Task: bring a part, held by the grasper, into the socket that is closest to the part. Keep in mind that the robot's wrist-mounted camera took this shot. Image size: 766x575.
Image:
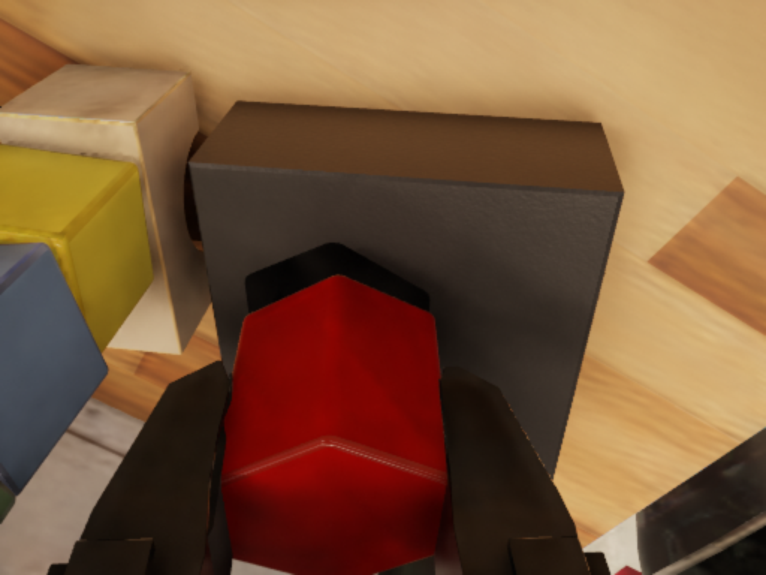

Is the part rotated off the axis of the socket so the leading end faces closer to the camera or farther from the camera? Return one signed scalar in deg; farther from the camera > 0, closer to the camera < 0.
-1
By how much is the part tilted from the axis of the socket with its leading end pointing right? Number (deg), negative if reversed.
-10
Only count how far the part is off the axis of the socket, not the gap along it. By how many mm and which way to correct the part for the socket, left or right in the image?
2.1 mm left
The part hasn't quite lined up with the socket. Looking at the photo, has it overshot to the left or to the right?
It has overshot to the right.
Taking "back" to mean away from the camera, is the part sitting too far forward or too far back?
too far forward
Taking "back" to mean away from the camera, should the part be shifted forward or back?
back
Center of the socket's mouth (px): [337, 326]
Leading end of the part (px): [340, 352]
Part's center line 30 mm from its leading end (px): [340, 474]
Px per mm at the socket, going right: 4.6
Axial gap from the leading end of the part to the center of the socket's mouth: 9.0 mm
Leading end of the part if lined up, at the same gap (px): [329, 353]
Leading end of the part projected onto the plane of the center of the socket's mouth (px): [348, 324]
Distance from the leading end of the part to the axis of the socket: 2.5 mm
